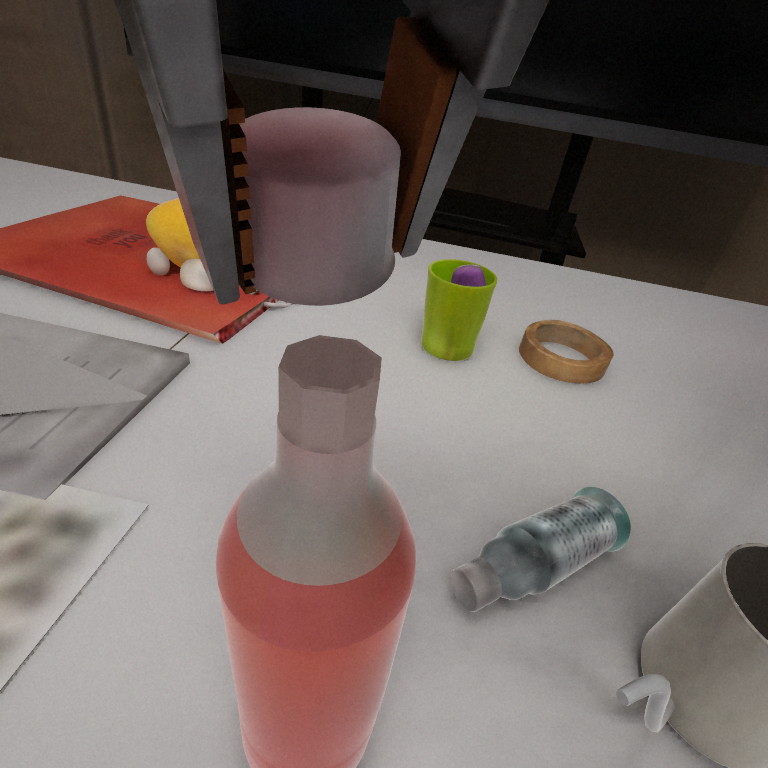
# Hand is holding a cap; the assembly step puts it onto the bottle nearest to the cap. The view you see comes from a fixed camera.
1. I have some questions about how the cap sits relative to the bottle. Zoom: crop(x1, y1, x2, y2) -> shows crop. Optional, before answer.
crop(70, 80, 520, 530)
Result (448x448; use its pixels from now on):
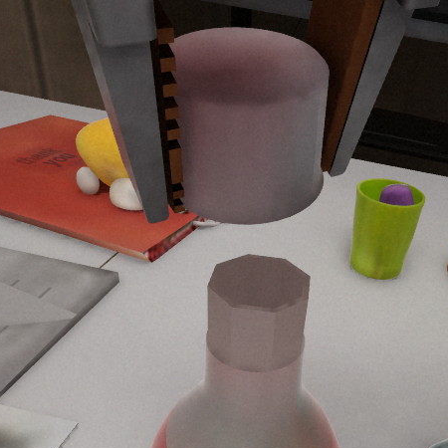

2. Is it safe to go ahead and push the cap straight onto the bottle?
No. Swing the cap's top 3.7° to the right and 13.0° away from the viewer, pivoting on its leading end. Move the cap 4 mm to the right and 1 mm toward the viewer. Then slide it straight on.
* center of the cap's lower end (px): (246, 174)
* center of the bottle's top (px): (260, 280)
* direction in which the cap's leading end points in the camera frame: [-0.07, 0.65, 0.75]
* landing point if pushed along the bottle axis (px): (241, 277)
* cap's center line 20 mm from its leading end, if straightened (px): (251, 66)
